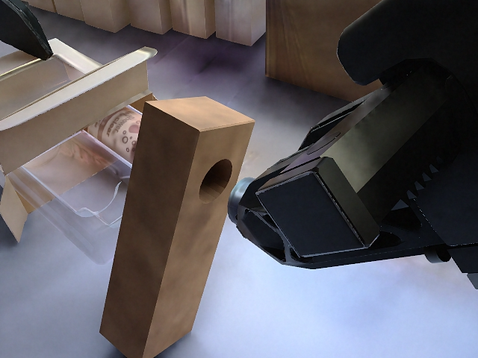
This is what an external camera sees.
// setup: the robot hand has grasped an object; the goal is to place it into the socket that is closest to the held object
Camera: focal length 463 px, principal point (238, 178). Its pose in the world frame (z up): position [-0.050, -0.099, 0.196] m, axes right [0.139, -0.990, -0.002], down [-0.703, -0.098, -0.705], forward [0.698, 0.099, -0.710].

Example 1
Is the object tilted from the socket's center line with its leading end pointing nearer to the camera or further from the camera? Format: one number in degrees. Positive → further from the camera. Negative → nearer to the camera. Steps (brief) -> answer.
If it were straight, the object would be seen about 66° from end-on
It's seen about 53° from end-on
Its back end leans 66 - 53 = 13° nearer to the camera, so its leading end points further from the camera
=> 13

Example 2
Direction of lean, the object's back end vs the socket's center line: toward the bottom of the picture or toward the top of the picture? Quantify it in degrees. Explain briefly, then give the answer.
Leading end at (244, 200)
10 mm back along its center line: (267, 207)
If it were straight, that would be at (267, 214)
The difference has a component of 5.5 px toward the top of the picture
At about 2.98 px/mm, that's 5.5 / 2.98 = 1.8 mm
Its back end leans asin(1.8 / 10) = 10° that way, so its leading end points toward the bottom of the picture
=> 10° up

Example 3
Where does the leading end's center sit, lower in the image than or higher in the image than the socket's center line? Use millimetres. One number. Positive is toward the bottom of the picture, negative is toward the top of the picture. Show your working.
Leading end at (244, 200), socket at (216, 181)
Gap along the axis ≈ 12.1 mm
Pushed straight in, it lands at (217, 185)
Its miss has a component of 2.5 px toward the bottom of the picture
Scale that way ≈ 2.81 px/mm
Offset = 2.5 / 2.81 = 0.9 mm
=> 0.9

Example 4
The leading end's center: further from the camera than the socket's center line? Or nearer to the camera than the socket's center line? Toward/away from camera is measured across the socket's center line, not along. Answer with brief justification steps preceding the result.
Leading end at (244, 200), socket at (216, 181)
Gap along the axis ≈ 12.1 mm
Pushed straight in, it lands at (217, 185)
Its miss has a component of 2.9 px further from the camera
Scale that way ≈ 1.33 px/mm
Offset = 2.9 / 1.33 = 2.2 mm
=> Further

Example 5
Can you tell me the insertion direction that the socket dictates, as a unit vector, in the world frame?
[0.51, 0.86, 0.00]

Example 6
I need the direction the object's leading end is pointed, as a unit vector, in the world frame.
[0.47, 0.83, -0.29]

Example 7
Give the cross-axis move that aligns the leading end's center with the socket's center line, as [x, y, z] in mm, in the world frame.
[-0.5, 0.3, 2.3]

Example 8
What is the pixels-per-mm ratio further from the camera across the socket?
1.3

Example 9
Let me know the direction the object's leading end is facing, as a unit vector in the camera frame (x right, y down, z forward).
[-0.76, -0.21, 0.62]

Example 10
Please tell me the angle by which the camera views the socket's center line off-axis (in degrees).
62

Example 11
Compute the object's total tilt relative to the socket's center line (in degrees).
17
